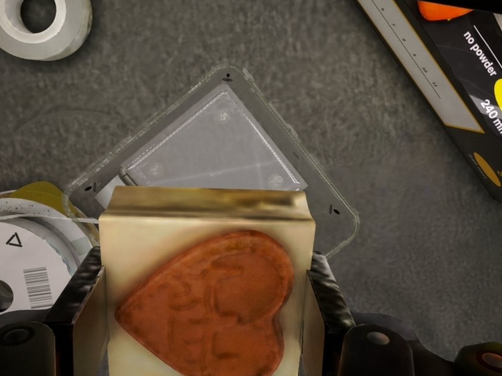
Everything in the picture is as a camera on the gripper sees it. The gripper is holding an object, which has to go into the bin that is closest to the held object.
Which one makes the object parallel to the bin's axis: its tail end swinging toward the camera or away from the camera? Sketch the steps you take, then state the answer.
If it were straight, the object would be seen about 24° from end-on
It's seen about 36° from end-on
Its tail end leans 36 - 24 = 12° away from the camera, so its leading end points toward the camera
Answer: toward
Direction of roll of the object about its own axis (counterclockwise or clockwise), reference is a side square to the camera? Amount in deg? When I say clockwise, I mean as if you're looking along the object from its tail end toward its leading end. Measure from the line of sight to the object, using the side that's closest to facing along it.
counterclockwise, 2°
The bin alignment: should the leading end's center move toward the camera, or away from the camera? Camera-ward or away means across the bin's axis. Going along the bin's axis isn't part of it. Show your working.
Leading end at [208, 267], bin at [214, 213]
Gap along the axis ≈ 73.1 mm
Pushed straight in, it lands at [212, 199]
Its miss has a component of 14.7 px toward the camera
Scale that way ≈ 2.18 px/mm
Offset = 14.7 / 2.18 = 6.7 mm
Answer: away
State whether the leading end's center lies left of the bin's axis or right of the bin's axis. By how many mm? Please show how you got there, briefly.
Leading end at [208, 267], bin at [214, 213]
Gap along the axis ≈ 73.1 mm
Pushed straight in, it lands at [212, 199]
Its miss has a component of 2.6 px left
Scale that way ≈ 2.26 px/mm
Offset = 2.6 / 2.26 = 1.2 mm
Answer: left, 1.2 mm
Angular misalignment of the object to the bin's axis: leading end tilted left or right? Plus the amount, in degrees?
0°
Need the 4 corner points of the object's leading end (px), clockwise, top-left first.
[115, 184], [304, 190], [288, 337], [123, 335]
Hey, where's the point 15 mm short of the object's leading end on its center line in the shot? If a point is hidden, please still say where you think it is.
[206, 302]
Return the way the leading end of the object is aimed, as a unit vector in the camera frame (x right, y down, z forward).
[-0.04, -0.36, 0.93]
